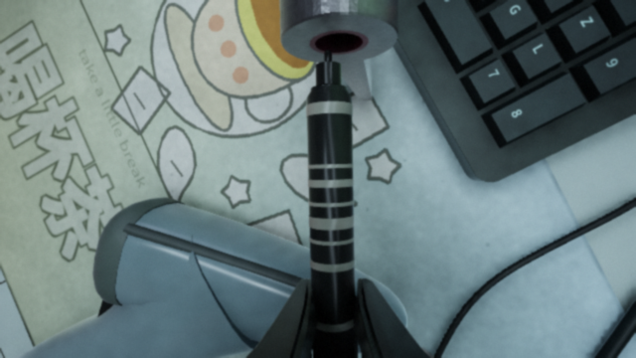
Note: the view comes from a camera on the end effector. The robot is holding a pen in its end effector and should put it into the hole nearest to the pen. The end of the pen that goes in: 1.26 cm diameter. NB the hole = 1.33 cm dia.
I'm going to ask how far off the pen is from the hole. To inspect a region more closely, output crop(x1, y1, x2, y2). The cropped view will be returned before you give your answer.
crop(160, 0, 410, 250)
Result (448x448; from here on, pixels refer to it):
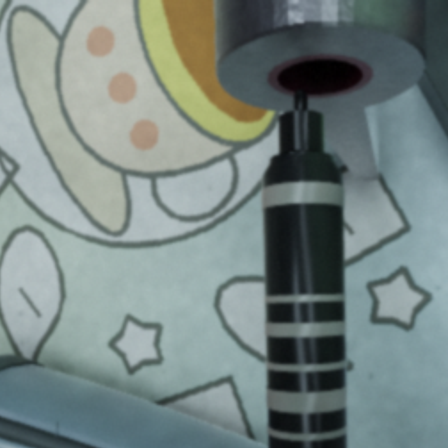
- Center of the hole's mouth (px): (319, 78)
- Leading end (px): (300, 89)
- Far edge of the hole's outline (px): (319, 94)
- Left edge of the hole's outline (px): (277, 80)
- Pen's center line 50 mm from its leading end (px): (307, 416)
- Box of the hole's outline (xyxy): [277, 59, 362, 94]
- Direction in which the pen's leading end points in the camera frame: [-0.02, -1.00, -0.04]
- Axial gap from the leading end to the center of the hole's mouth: 2.8 mm
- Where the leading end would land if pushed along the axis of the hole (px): (300, 70)
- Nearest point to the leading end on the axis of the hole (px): (320, 96)
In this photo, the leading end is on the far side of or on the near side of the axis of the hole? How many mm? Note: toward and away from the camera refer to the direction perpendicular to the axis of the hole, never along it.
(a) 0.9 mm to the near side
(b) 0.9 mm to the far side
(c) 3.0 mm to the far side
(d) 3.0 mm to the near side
d
